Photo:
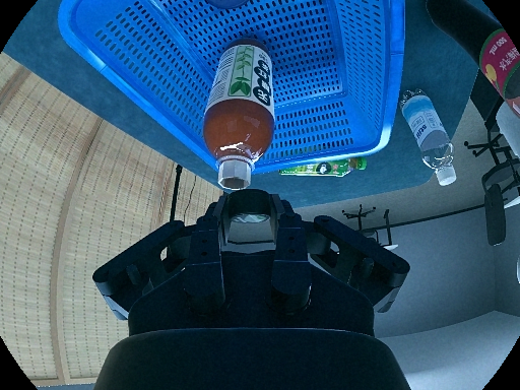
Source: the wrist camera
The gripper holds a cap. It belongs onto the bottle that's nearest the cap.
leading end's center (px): [248, 196]
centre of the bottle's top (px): [234, 183]
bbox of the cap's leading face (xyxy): [227, 188, 269, 203]
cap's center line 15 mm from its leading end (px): [249, 216]
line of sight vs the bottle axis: 65 deg
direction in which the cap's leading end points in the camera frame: [-0.05, -0.93, 0.36]
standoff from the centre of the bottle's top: 12.9 mm
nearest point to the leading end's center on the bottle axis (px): [233, 199]
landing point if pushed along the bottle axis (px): [249, 180]
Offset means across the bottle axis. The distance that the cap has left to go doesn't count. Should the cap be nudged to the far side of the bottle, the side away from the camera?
Yes
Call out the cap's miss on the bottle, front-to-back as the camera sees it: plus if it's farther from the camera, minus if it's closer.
-6.7 mm
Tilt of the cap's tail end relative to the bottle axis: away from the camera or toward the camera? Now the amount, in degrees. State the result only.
0 deg
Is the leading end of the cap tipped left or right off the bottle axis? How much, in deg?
left, 4 deg
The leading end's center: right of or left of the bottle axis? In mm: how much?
right, 11.7 mm
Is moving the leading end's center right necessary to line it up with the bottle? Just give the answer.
no
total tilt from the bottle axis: 4 deg
